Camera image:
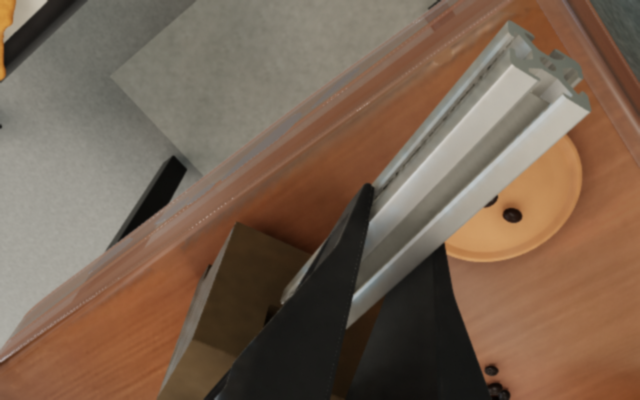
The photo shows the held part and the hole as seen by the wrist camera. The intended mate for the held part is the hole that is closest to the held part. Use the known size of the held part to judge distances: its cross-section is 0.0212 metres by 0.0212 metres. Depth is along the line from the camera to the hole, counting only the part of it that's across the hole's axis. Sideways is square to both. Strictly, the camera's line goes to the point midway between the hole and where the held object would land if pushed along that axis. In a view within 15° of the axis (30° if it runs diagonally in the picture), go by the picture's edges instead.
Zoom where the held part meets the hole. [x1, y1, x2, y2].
[190, 150, 440, 400]
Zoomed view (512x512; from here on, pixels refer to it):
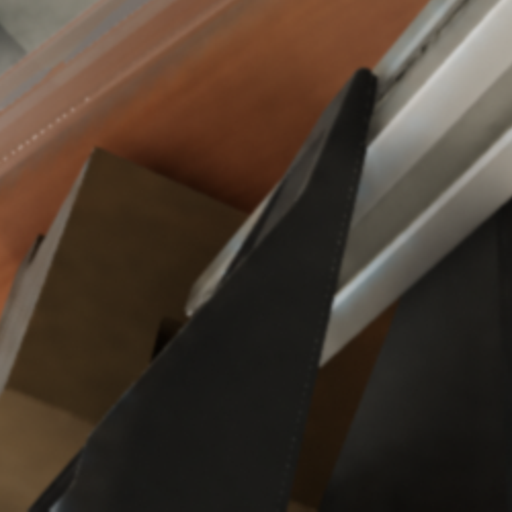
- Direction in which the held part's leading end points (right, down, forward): [-0.43, 0.58, 0.69]
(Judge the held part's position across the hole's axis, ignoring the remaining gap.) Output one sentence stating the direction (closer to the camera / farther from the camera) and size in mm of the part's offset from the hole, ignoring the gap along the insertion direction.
The part is 3 mm farther from the camera.
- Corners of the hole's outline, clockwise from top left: (162, 314), (261, 356), (246, 451), (138, 407)
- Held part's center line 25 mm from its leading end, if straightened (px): (288, 273)
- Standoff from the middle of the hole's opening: 8 mm
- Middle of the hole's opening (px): (203, 380)
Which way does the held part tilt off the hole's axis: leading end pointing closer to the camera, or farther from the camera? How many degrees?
6° farther
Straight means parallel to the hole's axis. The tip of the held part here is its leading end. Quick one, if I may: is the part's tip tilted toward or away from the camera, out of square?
Away
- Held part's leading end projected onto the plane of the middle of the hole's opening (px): (210, 371)
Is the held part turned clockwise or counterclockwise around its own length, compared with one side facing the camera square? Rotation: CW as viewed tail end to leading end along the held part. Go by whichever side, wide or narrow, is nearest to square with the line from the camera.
Counterclockwise
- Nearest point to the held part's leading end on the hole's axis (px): (221, 358)
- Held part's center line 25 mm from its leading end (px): (287, 287)
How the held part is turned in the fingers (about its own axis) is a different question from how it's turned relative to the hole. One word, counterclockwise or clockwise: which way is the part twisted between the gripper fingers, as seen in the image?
clockwise
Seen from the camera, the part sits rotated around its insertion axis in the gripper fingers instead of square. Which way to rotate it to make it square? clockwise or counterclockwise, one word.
counterclockwise
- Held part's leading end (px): (228, 348)
